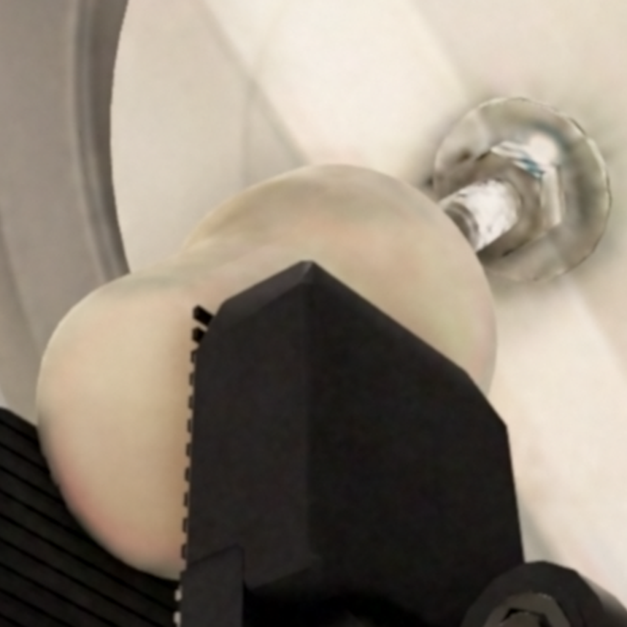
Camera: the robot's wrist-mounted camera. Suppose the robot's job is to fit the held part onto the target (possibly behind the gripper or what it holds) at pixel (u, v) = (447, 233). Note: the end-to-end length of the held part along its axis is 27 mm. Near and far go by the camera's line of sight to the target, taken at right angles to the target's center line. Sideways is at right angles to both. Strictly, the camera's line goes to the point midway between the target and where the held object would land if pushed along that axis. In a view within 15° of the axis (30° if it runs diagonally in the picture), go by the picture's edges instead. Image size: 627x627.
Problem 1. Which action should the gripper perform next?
Move the held part 1.6 mm up in the image and 2.8 mm towards the camera. Then push it straight on.
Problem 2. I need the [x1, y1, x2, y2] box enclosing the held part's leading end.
[215, 162, 501, 473]
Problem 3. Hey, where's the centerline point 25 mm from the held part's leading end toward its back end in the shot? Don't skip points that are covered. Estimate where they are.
(168, 425)
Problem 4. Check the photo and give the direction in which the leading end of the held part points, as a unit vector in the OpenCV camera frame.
[0.51, -0.06, 0.86]
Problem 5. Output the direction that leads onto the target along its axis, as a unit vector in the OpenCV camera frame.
[0.51, -0.07, 0.86]
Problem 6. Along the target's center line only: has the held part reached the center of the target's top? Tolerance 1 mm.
No
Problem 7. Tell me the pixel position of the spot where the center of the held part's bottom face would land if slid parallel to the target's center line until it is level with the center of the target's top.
(430, 268)
